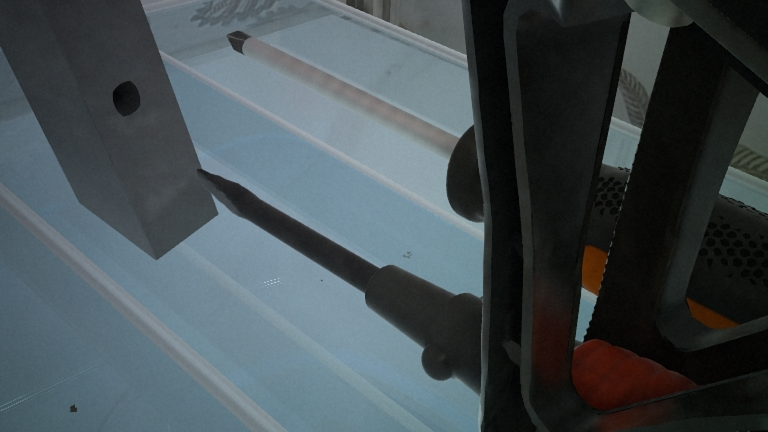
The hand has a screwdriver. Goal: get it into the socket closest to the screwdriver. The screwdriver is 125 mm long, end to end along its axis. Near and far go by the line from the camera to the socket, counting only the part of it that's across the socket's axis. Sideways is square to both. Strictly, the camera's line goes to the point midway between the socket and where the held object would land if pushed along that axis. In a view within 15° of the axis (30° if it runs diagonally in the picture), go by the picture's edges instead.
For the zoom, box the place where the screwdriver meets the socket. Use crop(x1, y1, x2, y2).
crop(70, 10, 350, 290)
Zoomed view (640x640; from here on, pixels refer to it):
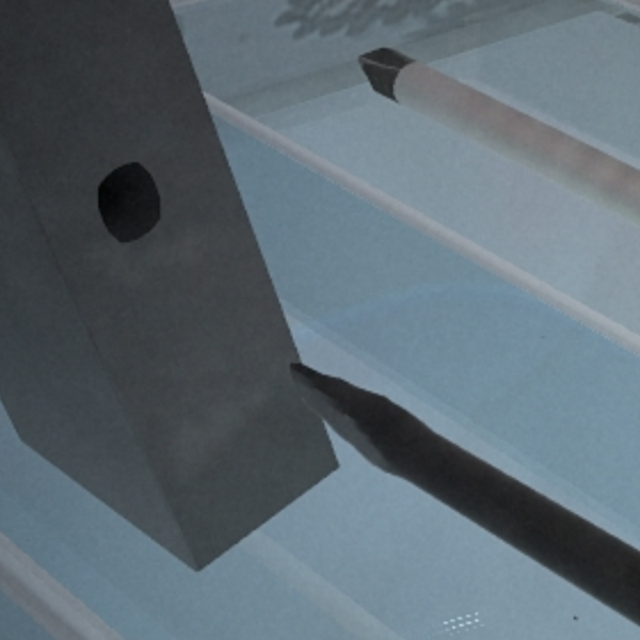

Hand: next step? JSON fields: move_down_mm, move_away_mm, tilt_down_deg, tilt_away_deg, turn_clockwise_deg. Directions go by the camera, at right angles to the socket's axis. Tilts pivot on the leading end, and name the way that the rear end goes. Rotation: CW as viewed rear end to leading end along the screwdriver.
{"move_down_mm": -5.2, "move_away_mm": -7.7, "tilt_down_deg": 1, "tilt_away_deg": 5, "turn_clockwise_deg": 0}

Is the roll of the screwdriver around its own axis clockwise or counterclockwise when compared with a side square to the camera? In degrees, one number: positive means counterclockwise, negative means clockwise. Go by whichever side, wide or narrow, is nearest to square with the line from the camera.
-29

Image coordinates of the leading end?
[298, 382]

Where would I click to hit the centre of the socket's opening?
[129, 202]

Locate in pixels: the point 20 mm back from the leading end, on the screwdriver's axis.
[449, 473]

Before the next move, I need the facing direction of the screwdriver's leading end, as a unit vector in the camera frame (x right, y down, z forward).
[-0.68, -0.36, 0.64]

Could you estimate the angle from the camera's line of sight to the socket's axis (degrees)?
39

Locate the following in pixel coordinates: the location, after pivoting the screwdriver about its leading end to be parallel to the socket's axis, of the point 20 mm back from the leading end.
[460, 484]

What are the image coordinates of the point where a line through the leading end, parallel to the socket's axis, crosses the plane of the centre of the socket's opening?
[159, 294]
